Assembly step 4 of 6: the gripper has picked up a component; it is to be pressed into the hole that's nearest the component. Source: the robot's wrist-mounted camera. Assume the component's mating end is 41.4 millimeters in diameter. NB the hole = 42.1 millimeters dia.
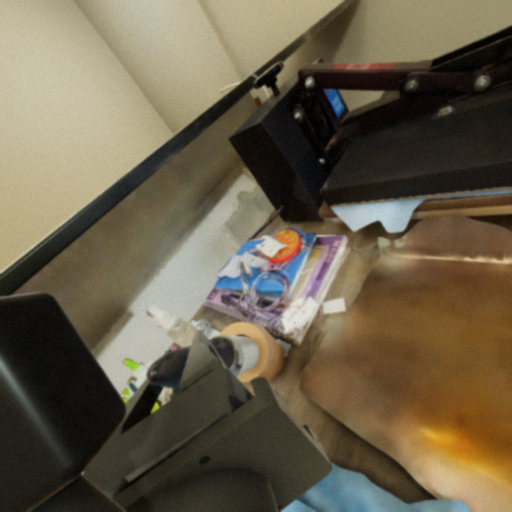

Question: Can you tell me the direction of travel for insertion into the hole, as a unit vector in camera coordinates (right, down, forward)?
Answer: [0.23, 0.29, 0.93]
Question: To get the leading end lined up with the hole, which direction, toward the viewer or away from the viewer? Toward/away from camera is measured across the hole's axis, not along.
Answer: Away
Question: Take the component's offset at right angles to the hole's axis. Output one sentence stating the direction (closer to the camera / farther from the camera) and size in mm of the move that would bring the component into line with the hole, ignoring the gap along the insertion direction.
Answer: Move it 3.5 mm farther from the camera.
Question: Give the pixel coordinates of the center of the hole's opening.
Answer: (240, 351)
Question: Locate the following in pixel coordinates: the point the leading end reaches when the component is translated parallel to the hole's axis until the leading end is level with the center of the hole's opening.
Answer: (243, 353)
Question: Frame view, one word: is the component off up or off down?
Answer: down
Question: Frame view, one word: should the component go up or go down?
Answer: up
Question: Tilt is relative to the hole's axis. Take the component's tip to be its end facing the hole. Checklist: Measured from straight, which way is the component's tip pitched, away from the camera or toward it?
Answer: The tip is pitched 5.0° away from the camera.
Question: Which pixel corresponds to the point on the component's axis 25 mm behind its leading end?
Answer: (239, 354)
